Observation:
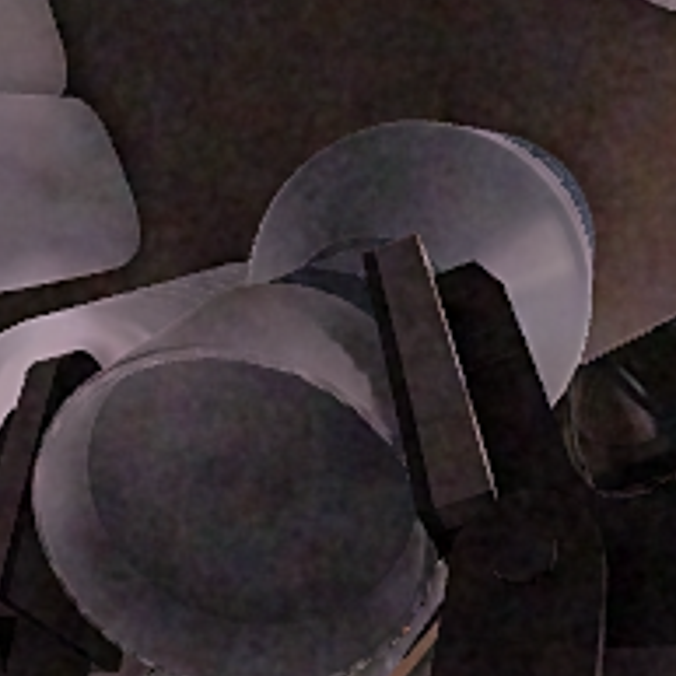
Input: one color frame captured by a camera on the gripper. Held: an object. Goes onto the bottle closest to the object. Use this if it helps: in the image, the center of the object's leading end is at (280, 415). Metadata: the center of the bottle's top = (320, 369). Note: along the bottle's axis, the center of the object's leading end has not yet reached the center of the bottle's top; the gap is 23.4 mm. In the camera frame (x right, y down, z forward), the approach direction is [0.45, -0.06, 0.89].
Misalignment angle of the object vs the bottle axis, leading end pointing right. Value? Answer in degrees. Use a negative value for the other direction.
-12
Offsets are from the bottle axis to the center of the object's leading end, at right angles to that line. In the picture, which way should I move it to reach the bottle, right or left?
left
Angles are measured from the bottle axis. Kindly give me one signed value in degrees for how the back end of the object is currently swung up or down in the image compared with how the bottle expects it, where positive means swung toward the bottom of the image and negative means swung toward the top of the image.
+5°
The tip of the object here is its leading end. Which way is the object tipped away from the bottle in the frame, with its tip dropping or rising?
rising
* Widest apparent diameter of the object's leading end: 275 px
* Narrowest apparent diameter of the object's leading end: 247 px
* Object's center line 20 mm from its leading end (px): (250, 484)
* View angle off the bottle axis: 25 deg
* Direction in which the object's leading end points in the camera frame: [0.24, -0.15, 0.96]
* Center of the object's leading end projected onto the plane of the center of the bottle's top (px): (335, 372)
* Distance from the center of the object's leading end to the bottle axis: 2.6 mm
